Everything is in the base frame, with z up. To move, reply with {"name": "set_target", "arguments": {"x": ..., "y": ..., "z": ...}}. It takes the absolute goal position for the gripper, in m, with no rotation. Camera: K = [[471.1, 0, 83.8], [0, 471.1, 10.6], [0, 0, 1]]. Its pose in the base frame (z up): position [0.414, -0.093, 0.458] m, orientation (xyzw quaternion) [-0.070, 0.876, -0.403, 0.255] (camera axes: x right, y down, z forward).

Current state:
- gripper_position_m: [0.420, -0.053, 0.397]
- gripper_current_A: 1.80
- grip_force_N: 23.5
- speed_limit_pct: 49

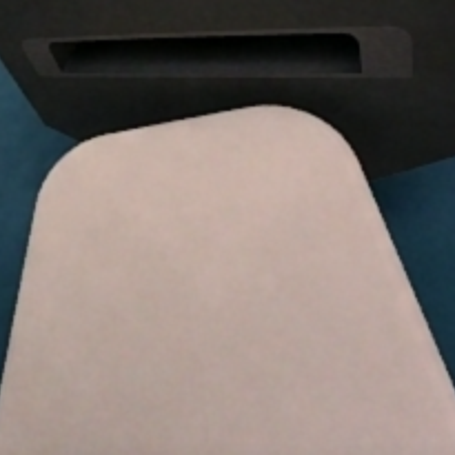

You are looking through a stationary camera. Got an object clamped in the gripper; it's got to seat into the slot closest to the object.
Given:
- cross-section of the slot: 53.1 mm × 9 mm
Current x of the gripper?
0.420 m

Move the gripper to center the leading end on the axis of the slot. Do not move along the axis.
{"name": "set_target", "arguments": {"x": 0.417, "y": -0.053, "z": 0.408}}
